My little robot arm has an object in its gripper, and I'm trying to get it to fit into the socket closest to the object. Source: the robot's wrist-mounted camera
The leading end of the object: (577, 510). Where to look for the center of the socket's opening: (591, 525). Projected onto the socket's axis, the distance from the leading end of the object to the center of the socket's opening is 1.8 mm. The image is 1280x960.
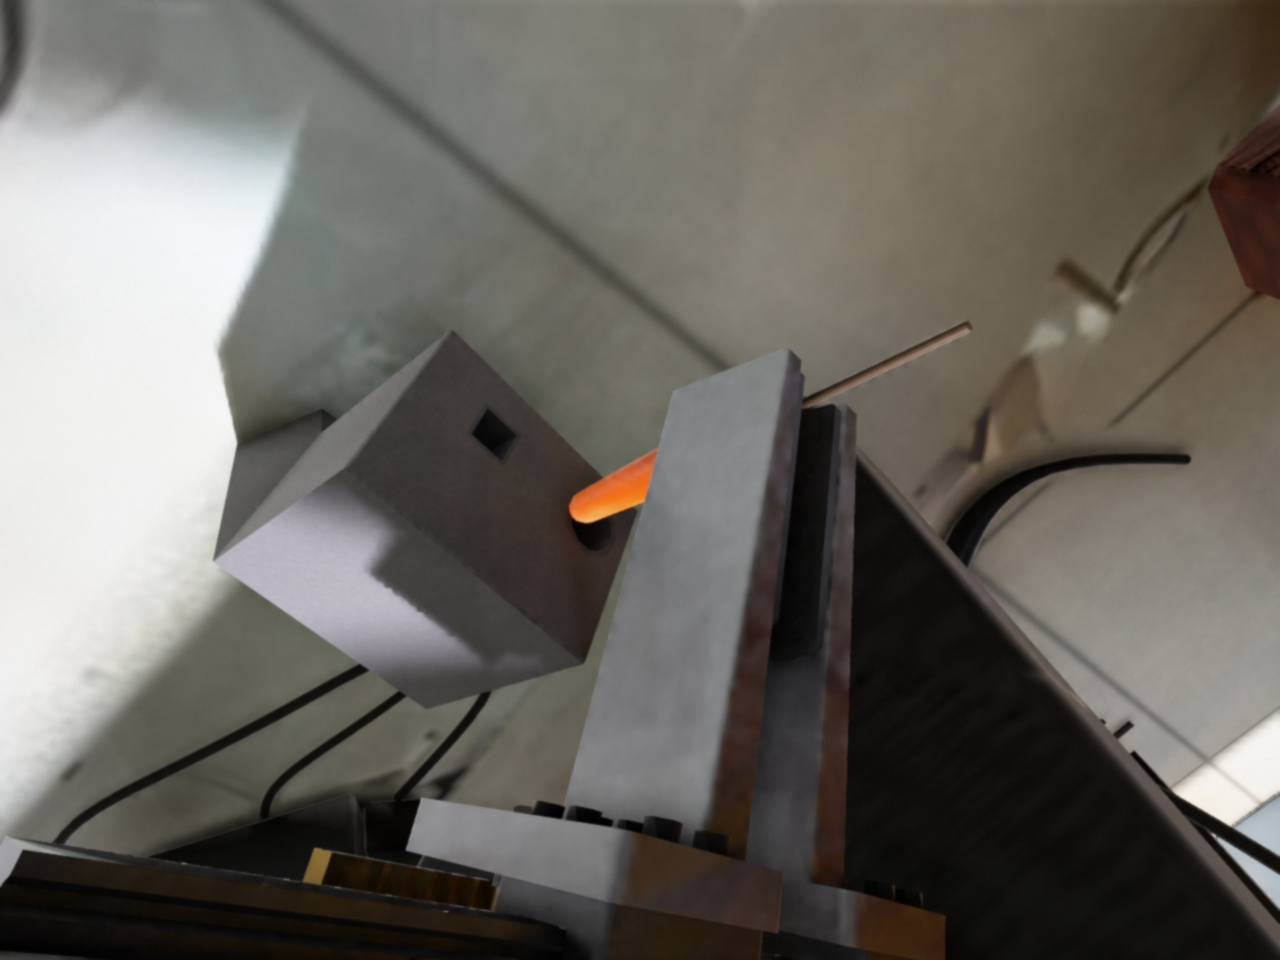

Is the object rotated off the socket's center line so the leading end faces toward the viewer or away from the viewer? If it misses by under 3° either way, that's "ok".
ok
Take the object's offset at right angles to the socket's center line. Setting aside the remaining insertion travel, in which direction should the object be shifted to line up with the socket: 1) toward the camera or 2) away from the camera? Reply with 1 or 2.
2
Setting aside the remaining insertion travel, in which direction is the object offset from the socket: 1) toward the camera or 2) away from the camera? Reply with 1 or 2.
1
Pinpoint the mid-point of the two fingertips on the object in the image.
(763, 406)
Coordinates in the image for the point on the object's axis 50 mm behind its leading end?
(772, 418)
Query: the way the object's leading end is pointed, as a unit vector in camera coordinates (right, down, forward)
[-0.73, 0.35, 0.59]
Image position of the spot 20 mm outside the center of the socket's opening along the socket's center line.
(659, 495)
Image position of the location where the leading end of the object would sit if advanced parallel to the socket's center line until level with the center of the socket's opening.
(572, 513)
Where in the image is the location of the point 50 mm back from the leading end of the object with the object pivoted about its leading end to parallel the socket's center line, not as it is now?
(772, 419)
